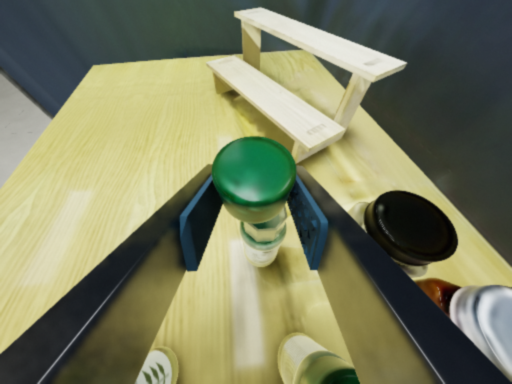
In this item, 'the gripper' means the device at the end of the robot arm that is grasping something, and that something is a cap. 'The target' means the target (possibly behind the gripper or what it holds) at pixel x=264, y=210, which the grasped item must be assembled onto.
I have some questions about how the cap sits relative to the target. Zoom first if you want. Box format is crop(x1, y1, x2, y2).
crop(150, 120, 290, 260)
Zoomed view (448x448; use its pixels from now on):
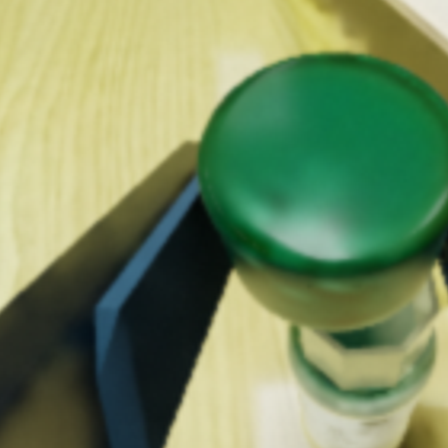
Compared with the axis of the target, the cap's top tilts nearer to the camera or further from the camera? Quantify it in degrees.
Nearer, 5°
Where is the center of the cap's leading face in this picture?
(334, 230)
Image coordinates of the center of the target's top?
(366, 288)
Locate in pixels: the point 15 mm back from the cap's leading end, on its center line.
(333, 180)
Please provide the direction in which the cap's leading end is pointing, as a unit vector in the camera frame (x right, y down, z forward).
[0.00, 0.47, 0.88]
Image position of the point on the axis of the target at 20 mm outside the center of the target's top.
(372, 232)
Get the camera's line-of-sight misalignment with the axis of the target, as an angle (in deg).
27°
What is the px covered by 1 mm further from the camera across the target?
4.6
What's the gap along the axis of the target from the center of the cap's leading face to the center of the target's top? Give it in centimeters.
1.99 cm
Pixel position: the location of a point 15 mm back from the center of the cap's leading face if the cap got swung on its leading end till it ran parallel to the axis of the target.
(334, 173)
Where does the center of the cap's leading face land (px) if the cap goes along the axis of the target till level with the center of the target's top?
(334, 286)
